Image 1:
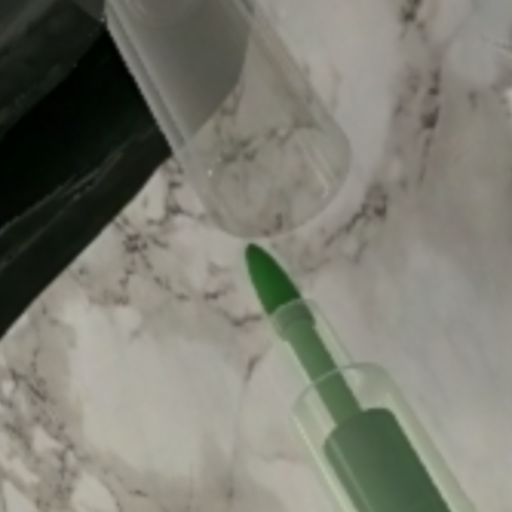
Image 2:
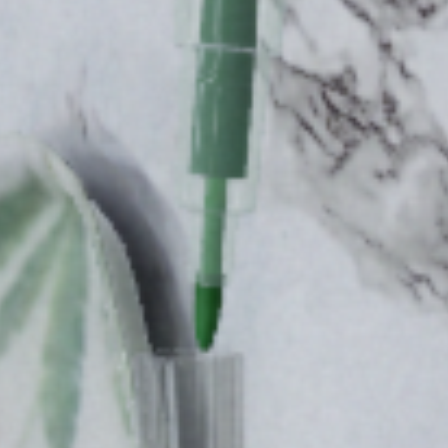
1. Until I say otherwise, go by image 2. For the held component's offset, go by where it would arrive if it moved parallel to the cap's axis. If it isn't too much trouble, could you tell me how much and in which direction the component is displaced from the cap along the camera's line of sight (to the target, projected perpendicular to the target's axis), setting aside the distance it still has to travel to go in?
4.9 mm toward the camera

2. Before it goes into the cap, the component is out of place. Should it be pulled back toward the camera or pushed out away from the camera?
Pushed out

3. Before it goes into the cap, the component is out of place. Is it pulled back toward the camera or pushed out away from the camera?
Pulled back

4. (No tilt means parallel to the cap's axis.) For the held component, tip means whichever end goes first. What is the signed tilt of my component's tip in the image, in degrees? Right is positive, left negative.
-5°

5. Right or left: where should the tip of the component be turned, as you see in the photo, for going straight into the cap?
right

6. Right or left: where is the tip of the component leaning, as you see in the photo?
left

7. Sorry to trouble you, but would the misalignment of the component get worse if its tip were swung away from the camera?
Yes

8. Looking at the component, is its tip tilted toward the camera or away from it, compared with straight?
away

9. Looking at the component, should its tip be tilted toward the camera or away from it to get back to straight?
toward

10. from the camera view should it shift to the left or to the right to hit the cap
to the left
